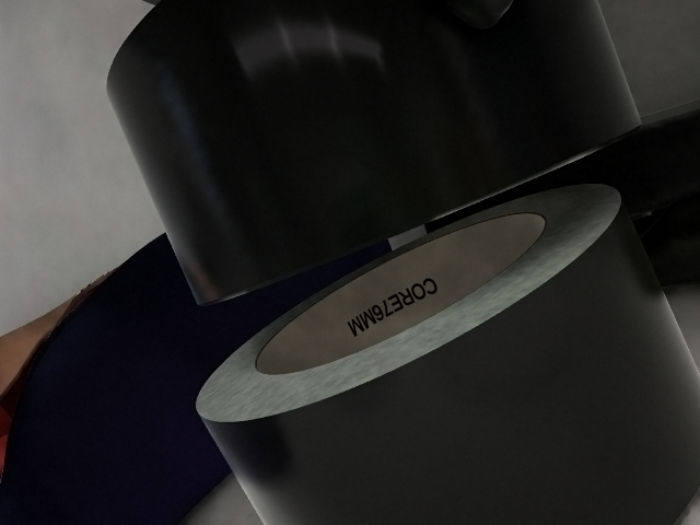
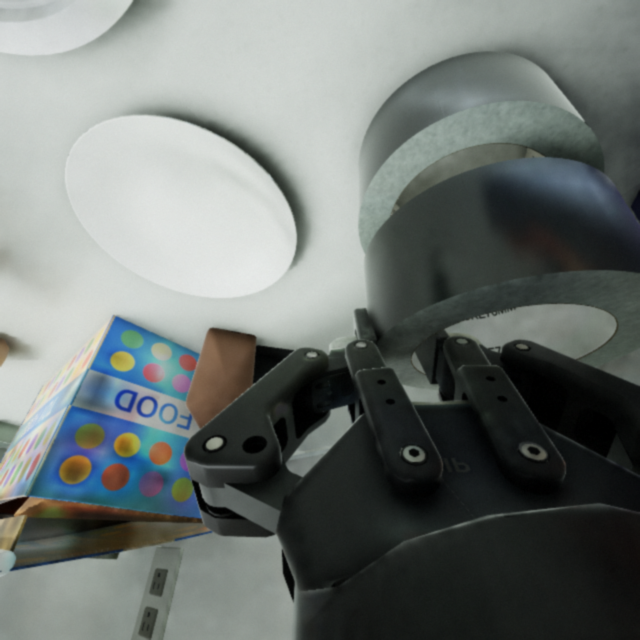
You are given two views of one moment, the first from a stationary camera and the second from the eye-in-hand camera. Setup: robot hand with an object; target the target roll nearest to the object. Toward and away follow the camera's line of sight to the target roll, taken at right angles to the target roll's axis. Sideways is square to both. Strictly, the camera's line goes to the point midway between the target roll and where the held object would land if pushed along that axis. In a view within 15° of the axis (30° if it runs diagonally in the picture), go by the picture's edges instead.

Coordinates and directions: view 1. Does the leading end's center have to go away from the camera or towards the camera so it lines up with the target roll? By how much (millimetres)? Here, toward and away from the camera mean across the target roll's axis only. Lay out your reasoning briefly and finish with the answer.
View 1: leading end at [407, 220], target roll at [393, 285]
View 2: leading end at [477, 257], target roll at [469, 222]
Let g be the gap along the axis, d the offset away from view 1's camera, and s the offset to the right in view 1
s ≈ 10.6 mm
In view 1 it looks 13.4 mm out along the axis: 0.98 g + 0.2 d - 0.01 s = 13.4
In view 2 it looks -1.2 mm across the axis (right is positive): 0.73 d - 0.68 s = -1.2
Solving: g = 12.1 mm, d = 8.2 mm
Answer: 8.2 mm towards
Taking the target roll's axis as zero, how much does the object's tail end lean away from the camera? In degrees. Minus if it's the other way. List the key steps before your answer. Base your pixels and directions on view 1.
Leading end at [407, 220]
50 mm back along its center line: [334, 38]
If it were straight, that would be at [316, 41]
The difference has a component of 4.0 px away from the camera
At about 1.04 px/mm, that's 4.0 / 1.04 = 3.8 mm
Its tail end leans asin(3.8 / 50) = 4° that way, so its leading end points towards the camera
Answer: 4
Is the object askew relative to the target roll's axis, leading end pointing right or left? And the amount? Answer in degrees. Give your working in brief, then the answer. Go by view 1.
Leading end at [407, 220]
50 mm back along its center line: [334, 38]
If it were straight, that would be at [316, 41]
The difference has a component of 18.2 px right
At about 4.01 px/mm, that's 18.2 / 4.01 = 4.5 mm
Its tail end leans asin(4.5 / 50) = 5° that way, so its leading end points left
Answer: 5° left
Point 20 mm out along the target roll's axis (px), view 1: [356, 214]
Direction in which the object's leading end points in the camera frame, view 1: [0.38, 0.92, 0.06]
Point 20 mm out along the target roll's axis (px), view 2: [477, 250]
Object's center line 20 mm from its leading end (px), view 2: [486, 291]
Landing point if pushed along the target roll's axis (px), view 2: [472, 241]
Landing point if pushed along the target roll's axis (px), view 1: [427, 260]
